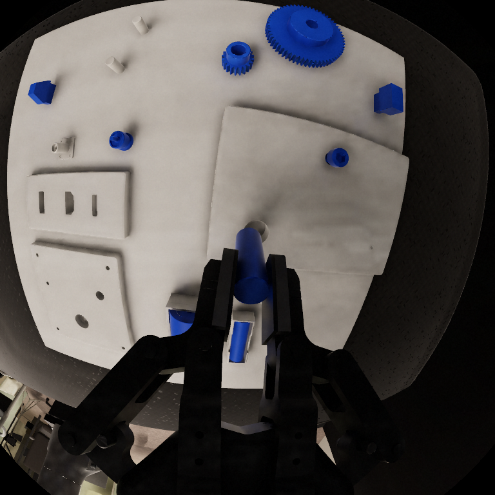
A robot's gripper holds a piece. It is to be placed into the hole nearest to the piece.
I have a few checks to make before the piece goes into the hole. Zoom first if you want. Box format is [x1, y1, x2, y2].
[190, 210, 290, 310]
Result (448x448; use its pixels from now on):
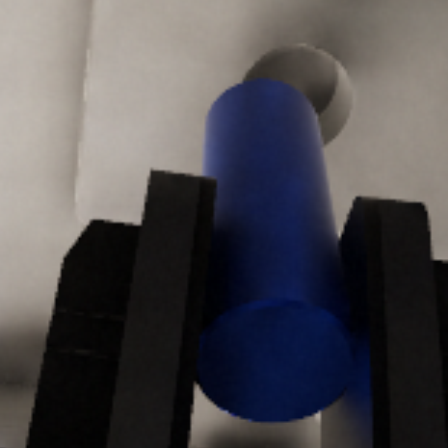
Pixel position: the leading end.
[261, 129]
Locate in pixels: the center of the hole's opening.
[296, 100]
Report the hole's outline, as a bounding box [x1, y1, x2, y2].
[240, 44, 351, 153]
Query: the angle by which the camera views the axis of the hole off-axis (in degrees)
17
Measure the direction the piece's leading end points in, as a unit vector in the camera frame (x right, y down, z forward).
[-0.02, -0.49, 0.87]
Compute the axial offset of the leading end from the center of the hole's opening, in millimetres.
12
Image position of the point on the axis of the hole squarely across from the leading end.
[306, 122]
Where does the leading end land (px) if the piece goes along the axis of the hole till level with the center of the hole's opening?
[255, 106]
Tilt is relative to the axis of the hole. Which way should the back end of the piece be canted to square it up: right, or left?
It should be canted right.
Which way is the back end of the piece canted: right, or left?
It's canted left.
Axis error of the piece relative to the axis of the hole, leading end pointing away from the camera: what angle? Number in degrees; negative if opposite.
-9
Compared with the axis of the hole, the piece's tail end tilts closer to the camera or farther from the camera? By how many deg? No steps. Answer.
9 deg farther
